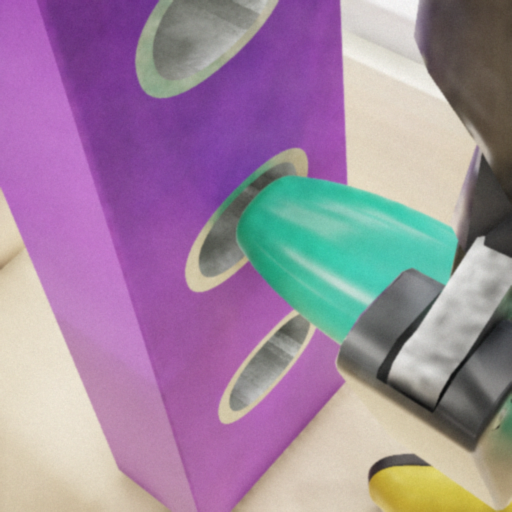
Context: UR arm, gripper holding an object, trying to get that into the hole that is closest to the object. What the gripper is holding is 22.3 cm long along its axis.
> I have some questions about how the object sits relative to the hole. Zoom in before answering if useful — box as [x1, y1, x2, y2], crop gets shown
[150, 40, 420, 310]
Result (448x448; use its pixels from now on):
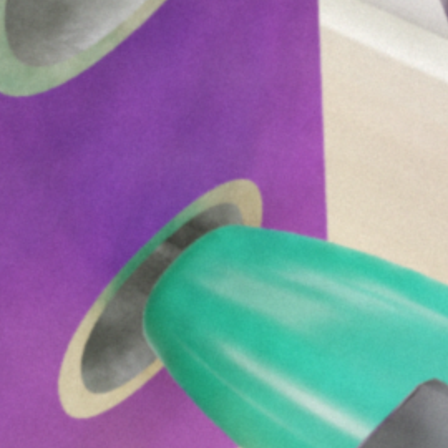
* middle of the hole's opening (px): (164, 297)
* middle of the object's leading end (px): (178, 273)
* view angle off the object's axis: 65 degrees
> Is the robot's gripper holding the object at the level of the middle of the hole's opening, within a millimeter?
yes
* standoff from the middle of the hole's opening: 0.0008 m
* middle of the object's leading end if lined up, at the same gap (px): (168, 299)
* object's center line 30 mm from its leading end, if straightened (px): (316, 352)
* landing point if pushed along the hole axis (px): (175, 271)
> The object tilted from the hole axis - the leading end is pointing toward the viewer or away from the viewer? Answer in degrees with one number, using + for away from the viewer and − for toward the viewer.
-3
